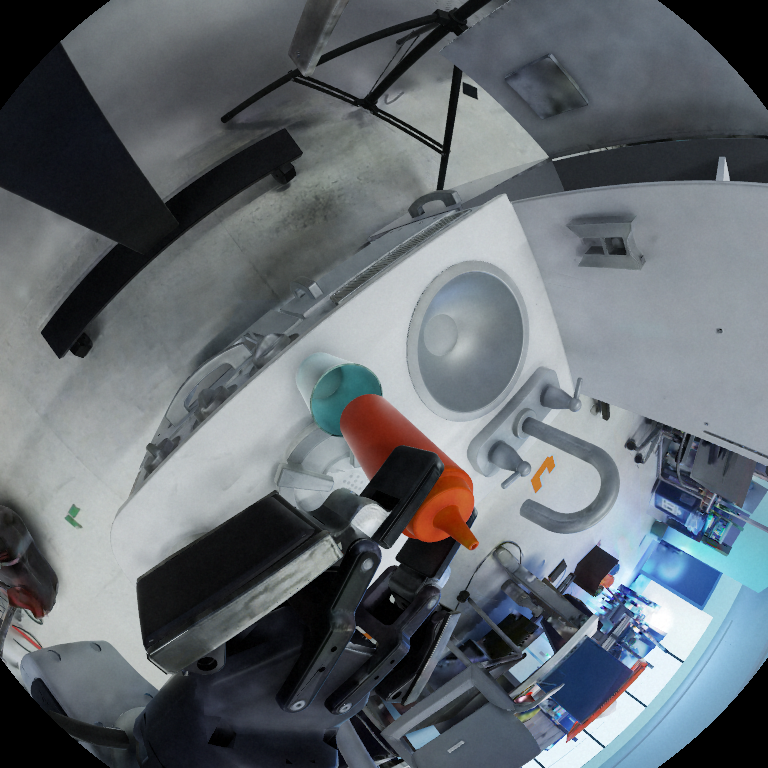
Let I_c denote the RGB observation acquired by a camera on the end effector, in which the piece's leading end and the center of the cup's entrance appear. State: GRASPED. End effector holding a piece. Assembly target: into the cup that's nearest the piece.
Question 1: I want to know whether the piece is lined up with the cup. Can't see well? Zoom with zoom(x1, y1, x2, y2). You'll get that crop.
zoom(240, 290, 570, 620)
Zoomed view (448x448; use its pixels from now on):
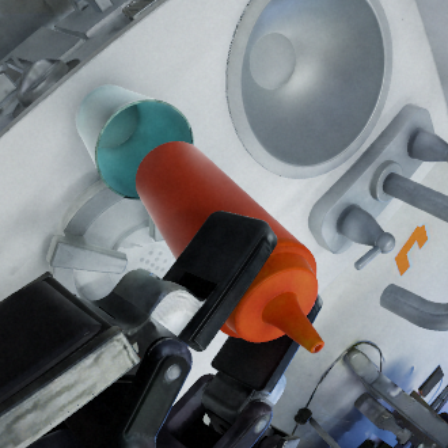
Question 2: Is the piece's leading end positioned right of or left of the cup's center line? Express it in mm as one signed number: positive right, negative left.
8
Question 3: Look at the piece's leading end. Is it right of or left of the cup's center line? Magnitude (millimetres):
right, 8 mm
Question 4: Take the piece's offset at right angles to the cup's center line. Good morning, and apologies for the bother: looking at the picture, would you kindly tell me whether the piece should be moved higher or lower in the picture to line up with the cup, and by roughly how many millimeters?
Higher, by 10 mm
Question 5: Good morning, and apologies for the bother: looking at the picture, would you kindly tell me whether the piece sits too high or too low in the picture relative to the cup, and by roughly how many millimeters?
Too low, by 10 mm
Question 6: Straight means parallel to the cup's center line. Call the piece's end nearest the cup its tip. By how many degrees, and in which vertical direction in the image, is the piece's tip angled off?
3° up
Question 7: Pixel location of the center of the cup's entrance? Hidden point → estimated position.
[146, 151]
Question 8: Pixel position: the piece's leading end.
[172, 176]
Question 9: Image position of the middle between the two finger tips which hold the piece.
[275, 256]
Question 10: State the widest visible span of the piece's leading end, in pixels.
77 px
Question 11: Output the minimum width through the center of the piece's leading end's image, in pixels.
66 px
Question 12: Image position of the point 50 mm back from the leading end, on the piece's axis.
[218, 234]
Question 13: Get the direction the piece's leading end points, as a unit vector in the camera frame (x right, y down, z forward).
[-0.37, -0.31, 0.88]
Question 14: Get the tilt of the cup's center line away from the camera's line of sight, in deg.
27 deg
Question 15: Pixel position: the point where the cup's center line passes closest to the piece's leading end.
[154, 158]
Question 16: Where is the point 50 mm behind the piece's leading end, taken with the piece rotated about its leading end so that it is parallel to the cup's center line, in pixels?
[228, 225]
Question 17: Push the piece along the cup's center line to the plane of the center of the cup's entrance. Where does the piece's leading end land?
[164, 169]
